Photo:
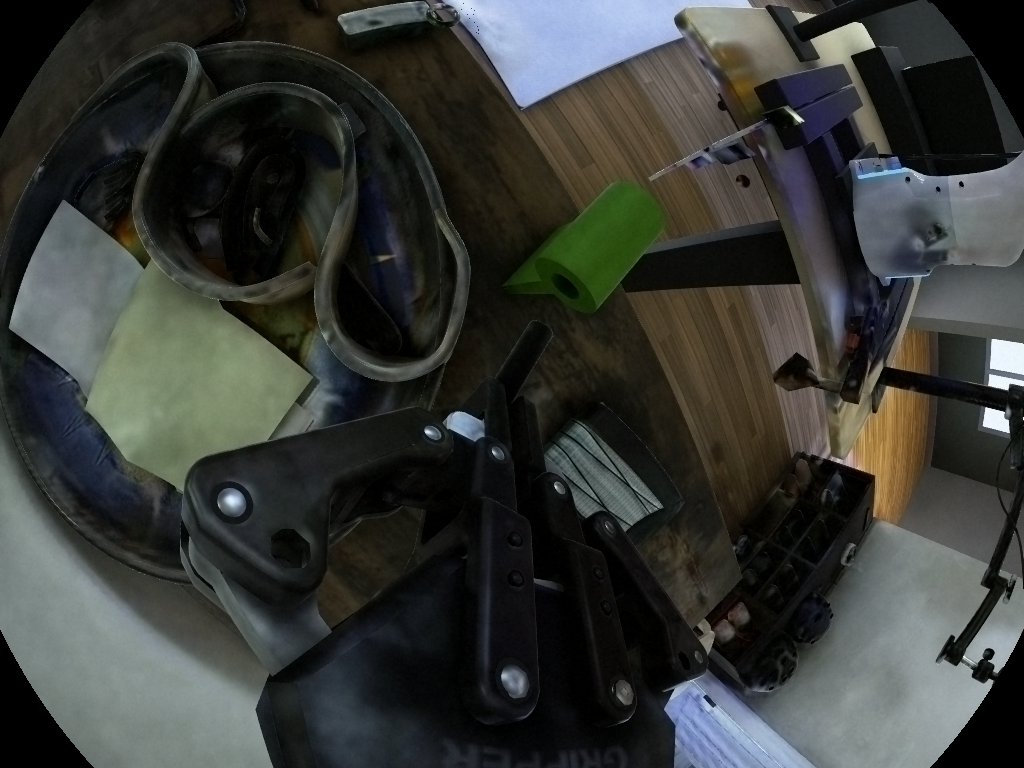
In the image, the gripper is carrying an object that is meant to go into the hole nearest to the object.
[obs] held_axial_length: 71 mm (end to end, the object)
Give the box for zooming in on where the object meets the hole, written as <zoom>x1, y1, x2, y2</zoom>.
<zoom>450, 230, 640, 420</zoom>
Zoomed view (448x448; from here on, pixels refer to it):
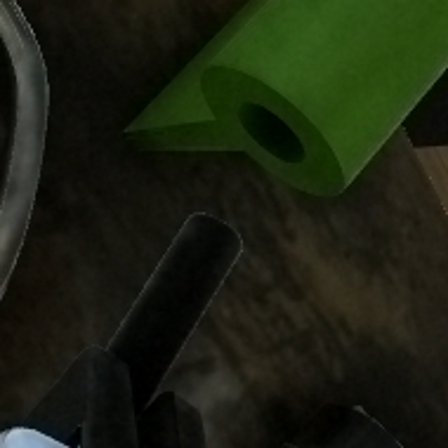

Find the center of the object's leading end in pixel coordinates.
(220, 225)

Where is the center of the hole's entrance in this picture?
(270, 133)

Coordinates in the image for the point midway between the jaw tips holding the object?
(111, 418)

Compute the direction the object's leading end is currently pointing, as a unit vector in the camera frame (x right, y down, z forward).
[0.53, -0.85, 0.07]

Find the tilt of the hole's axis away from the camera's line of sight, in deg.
68°

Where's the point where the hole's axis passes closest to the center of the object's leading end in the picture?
(197, 215)

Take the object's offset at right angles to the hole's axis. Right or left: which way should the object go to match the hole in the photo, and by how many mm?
Left, 3.9 mm

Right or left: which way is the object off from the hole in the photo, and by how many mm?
Right, 3.9 mm

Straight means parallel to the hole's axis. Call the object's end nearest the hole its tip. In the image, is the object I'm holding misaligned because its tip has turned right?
No

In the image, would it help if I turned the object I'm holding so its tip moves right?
Yes

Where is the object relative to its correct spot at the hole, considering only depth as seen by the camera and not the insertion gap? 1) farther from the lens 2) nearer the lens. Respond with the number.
2

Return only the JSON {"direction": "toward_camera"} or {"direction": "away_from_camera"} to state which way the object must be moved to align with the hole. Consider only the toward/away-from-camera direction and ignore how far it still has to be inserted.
{"direction": "away_from_camera"}

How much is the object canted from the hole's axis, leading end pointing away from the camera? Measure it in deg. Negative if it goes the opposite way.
-1
